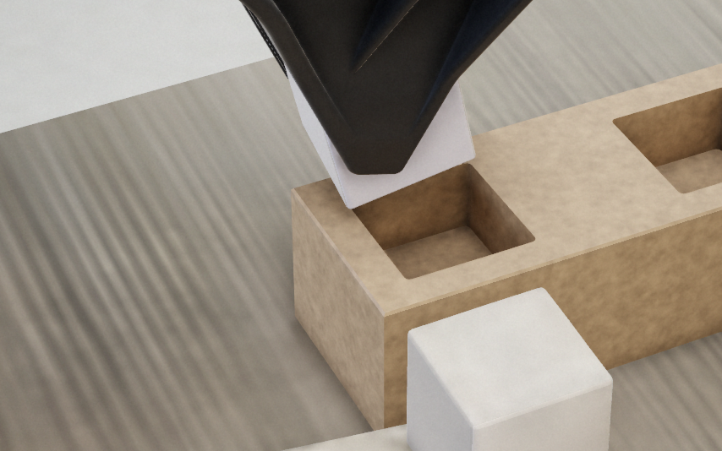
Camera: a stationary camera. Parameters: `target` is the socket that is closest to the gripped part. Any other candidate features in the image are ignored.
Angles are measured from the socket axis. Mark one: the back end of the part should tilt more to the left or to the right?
right

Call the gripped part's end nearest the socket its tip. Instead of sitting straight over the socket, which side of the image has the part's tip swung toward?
Right

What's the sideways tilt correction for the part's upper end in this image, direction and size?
Right, 10°

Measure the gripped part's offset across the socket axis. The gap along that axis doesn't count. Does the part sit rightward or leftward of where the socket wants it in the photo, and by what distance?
Leftward, 11.0 mm

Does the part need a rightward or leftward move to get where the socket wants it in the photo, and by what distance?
Rightward, 11.0 mm

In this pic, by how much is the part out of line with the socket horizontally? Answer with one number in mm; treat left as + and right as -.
+11.0 mm

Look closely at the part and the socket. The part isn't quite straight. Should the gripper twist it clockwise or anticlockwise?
anticlockwise

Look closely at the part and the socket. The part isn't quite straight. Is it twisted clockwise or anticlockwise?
clockwise

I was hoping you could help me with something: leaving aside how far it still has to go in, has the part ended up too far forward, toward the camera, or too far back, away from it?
back

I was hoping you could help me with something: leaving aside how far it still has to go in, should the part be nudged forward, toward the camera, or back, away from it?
forward

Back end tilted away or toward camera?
toward

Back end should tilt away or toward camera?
away
